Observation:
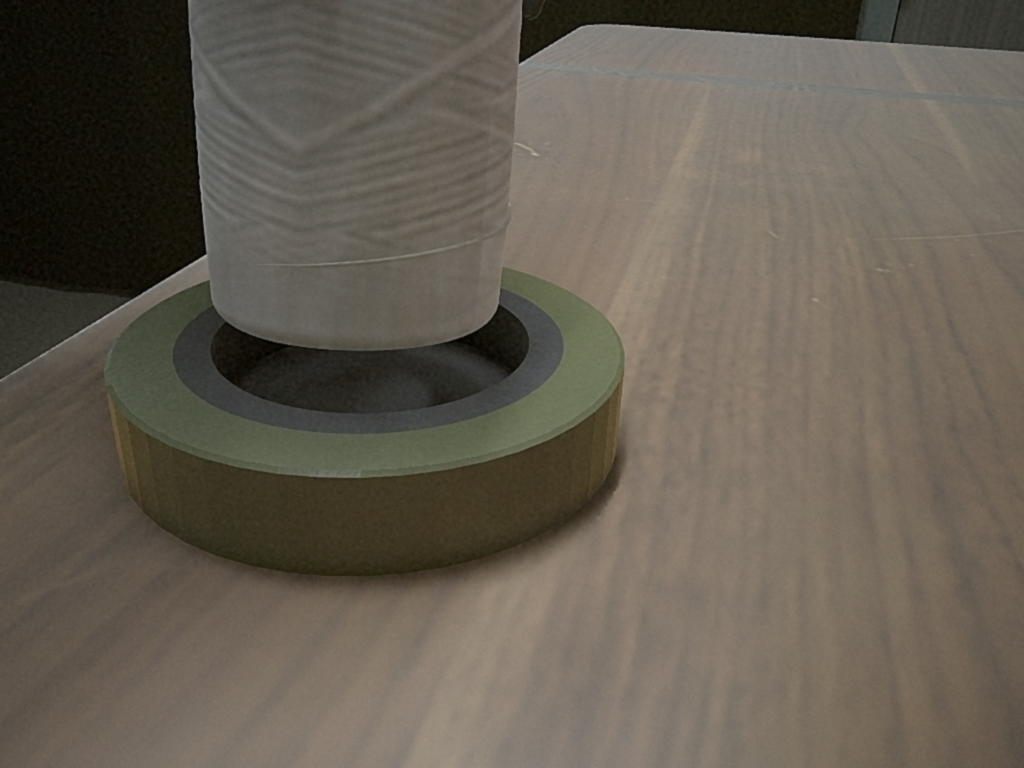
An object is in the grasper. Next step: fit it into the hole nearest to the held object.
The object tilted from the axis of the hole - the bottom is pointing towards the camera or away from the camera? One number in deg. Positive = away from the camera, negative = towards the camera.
-7.3
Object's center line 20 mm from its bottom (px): [358, 198]
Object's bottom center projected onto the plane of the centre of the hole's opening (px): [359, 334]
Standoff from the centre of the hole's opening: 4 mm
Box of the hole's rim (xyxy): [210, 280, 529, 413]
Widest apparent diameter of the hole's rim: 319 px
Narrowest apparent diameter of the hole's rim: 132 px
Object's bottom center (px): [358, 313]
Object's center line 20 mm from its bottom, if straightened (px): [353, 201]
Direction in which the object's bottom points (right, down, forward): [-0.06, 0.94, 0.34]
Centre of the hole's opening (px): [373, 336]
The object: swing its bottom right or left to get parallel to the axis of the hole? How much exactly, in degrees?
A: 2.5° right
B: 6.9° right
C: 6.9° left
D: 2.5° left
A
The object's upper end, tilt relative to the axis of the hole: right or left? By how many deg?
2.5° right
